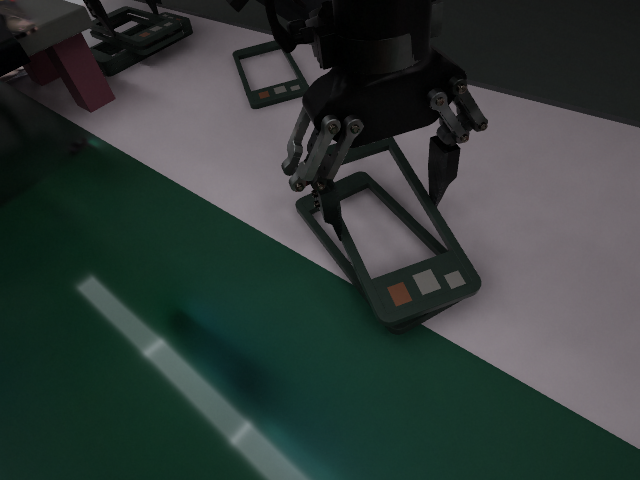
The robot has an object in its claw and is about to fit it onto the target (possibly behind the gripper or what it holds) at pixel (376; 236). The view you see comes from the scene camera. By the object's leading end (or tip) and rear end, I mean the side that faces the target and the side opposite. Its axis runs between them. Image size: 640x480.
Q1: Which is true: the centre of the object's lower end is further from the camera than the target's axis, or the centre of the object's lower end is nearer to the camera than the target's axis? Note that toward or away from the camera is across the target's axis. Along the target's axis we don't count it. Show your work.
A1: Leading end at x=384, y=217, target at x=376, y=236
Gap along the axis ≈ 25.5 mm
Pushed straight on, it lands at x=385, y=239
Its miss has a component of 3.4 px nearer to the camera
Scale that way ≈ 0.9 px/mm
Offset = 3.4 / 0.9 = 3.8 mm
=> Nearer
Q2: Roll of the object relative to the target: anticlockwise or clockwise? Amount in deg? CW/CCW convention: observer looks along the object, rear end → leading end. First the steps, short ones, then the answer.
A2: Across its leading end, its midline runs from x=337, y=233 to x=429, y=202
Matched to the target, that would run from x=341, y=240 to x=425, y=196
So it's rolled about 10° clockwise
=> Clockwise, 10°
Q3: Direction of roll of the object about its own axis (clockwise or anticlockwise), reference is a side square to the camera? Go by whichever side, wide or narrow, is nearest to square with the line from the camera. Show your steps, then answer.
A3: Across its leading end, its midline runs from x=337, y=233 to x=429, y=202
Square to the camera, that would run from x=335, y=214 to x=435, y=221
So it's rolled about 28° anticlockwise
=> Anticlockwise
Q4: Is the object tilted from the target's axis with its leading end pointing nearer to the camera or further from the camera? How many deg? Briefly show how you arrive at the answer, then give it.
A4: Leading end at x=384, y=217
10 mm back along its center line: x=384, y=210
If it were straight, that would be at x=383, y=208
The difference has a component of 1.7 px nearer to the camera
At about 0.92 px/mm, that's 1.7 / 0.92 = 1.8 mm
Its rear end leans asin(1.8 / 10) = 10° that way, so its leading end points further from the camera
=> Further, 10°
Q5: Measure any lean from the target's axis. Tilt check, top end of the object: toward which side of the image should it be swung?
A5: Left
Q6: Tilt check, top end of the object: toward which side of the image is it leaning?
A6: Right
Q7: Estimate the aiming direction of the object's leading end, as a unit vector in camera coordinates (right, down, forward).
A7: [0.08, 0.52, 0.85]
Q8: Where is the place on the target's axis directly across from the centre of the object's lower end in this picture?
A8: x=374, y=215
